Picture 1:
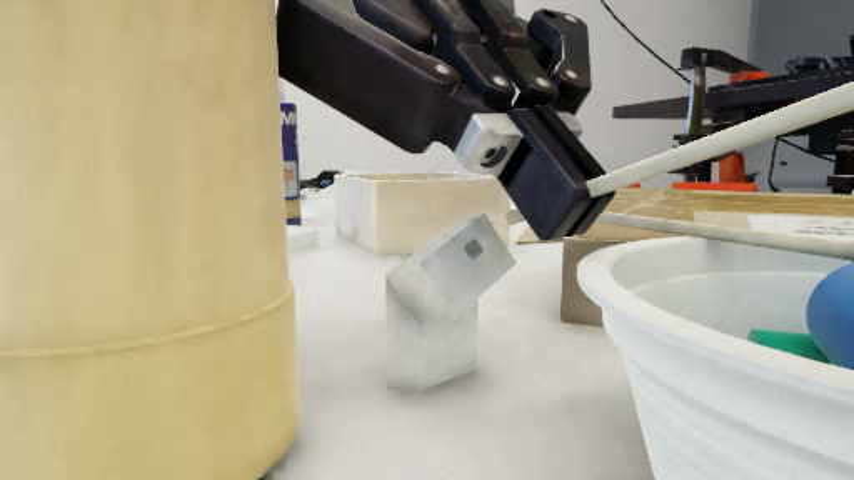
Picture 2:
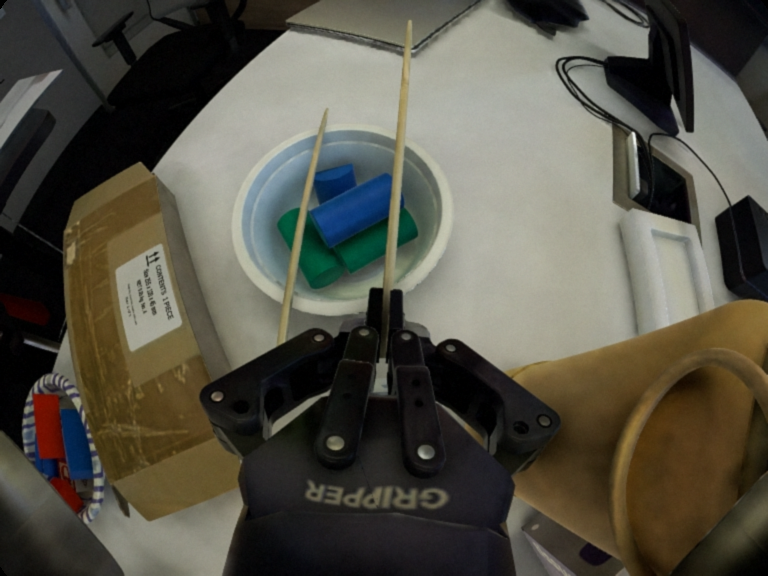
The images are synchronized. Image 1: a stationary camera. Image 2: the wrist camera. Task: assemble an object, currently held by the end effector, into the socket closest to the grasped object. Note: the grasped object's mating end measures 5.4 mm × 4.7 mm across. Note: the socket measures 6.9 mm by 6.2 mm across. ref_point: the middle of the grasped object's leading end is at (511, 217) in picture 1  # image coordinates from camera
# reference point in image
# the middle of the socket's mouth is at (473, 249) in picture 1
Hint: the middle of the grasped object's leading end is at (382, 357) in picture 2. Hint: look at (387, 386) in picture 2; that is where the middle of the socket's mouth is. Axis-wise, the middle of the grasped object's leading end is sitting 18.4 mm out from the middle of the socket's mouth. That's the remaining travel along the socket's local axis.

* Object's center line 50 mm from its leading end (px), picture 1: (632, 174)
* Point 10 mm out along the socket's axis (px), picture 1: (490, 243)
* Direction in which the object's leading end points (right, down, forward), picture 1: [-0.49, 0.19, 0.85]
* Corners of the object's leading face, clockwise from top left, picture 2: (376, 356), (385, 356), (387, 358), (378, 358)
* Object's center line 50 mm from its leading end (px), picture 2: (390, 264)
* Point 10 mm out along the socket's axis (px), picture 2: (389, 369)
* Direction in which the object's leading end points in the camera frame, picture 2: [-0.08, 1.00, 0.01]
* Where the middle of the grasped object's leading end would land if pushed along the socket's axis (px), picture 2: (379, 389)
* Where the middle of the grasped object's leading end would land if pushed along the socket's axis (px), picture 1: (480, 229)
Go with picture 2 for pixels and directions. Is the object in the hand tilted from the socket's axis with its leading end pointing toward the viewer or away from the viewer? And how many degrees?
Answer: Toward, 1.0°
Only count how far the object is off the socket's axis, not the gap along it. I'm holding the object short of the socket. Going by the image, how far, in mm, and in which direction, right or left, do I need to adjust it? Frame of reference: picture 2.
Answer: 4.6 mm, right
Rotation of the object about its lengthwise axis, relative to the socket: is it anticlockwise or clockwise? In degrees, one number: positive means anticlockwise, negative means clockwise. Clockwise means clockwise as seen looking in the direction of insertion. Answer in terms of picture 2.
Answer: -12.1
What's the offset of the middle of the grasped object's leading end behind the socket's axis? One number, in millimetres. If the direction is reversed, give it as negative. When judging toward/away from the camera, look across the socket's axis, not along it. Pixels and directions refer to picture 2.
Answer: -6.8
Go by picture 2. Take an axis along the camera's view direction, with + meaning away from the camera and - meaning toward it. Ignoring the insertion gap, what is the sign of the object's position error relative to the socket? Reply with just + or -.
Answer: -
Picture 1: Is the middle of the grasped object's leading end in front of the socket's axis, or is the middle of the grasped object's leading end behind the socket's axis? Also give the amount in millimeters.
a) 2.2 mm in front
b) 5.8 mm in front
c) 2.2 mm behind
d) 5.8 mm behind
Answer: d
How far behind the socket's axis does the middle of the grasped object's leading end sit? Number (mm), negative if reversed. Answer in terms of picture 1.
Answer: 5.8
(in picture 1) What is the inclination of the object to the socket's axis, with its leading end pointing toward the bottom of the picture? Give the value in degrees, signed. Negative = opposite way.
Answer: -1.0
